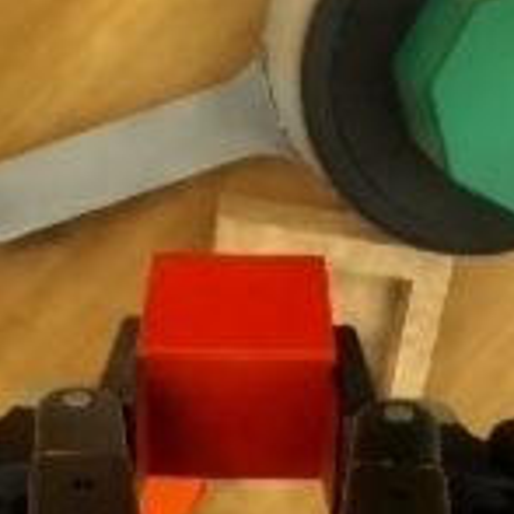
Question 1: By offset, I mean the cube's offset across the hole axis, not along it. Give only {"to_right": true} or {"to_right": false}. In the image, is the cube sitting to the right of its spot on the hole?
{"to_right": false}

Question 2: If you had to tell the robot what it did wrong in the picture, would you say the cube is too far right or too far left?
I'd say it's too far left.

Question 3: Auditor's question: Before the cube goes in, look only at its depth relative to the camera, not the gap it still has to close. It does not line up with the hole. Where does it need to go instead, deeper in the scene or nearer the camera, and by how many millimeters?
Deeper in the scene, 22.9 mm

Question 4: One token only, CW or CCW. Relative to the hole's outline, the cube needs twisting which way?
CW

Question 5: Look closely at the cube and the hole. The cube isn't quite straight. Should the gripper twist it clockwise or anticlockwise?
clockwise

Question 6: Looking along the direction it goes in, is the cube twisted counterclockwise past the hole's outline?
Yes.

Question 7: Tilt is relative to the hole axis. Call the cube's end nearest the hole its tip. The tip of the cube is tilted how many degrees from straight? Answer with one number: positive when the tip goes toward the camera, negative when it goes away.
+13°
